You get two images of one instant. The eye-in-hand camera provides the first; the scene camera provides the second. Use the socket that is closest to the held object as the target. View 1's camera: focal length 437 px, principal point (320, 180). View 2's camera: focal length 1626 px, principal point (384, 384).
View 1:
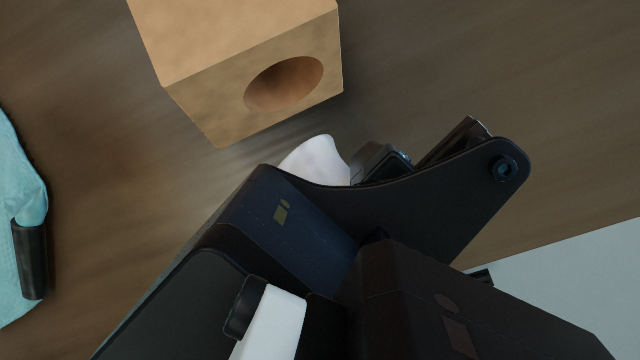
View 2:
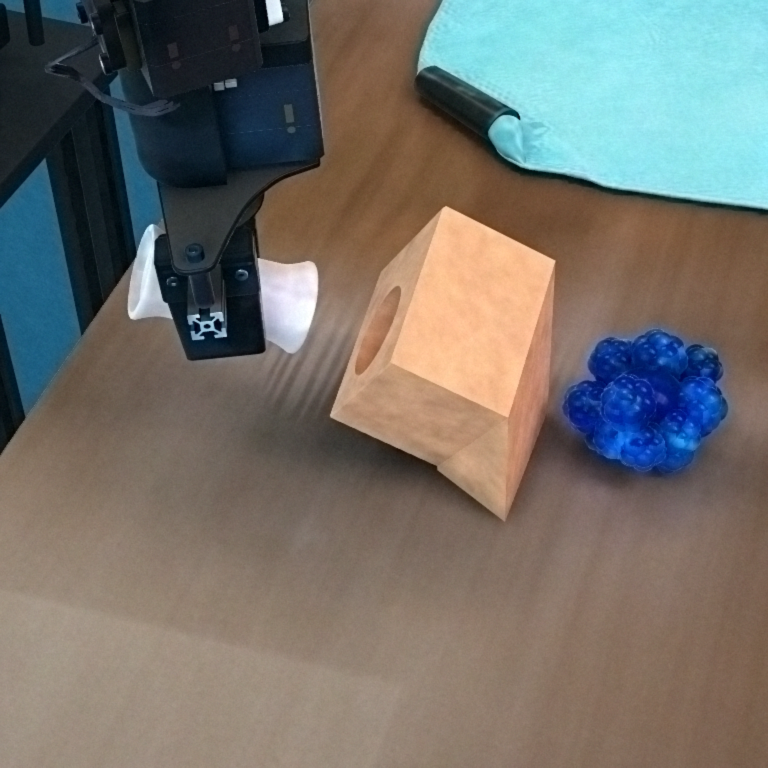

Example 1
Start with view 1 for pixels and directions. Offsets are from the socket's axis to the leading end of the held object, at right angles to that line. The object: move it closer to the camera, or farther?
Closer

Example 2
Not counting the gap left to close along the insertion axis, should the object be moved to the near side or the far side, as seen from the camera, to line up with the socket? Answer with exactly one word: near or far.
near

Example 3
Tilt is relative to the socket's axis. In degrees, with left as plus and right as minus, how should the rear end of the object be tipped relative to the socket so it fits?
+14°

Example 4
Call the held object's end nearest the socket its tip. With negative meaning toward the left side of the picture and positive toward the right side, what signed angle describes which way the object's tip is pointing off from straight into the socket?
-14°

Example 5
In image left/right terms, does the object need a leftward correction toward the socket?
No
